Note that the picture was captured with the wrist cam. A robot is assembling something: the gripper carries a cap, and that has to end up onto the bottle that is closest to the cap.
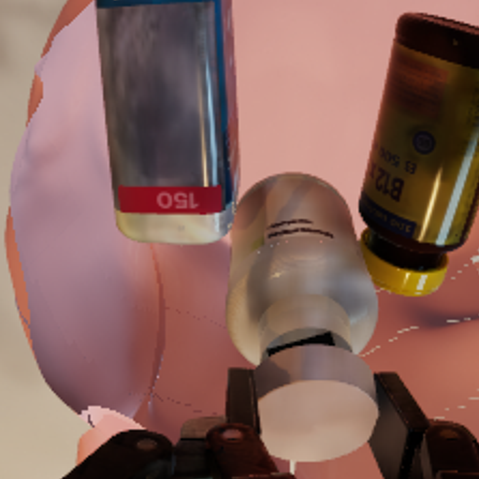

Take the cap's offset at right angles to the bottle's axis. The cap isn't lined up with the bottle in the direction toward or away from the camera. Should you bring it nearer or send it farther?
Farther

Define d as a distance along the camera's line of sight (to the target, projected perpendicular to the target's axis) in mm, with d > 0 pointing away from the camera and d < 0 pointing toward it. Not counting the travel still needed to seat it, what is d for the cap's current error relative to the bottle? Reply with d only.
-1.9

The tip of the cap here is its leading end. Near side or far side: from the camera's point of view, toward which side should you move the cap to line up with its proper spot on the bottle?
Far side

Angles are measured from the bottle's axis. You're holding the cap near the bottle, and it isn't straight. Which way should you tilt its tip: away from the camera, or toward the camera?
away

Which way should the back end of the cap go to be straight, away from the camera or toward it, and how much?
Toward the camera, 4 degrees.

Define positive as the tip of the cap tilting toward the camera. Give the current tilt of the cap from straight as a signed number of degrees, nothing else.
4
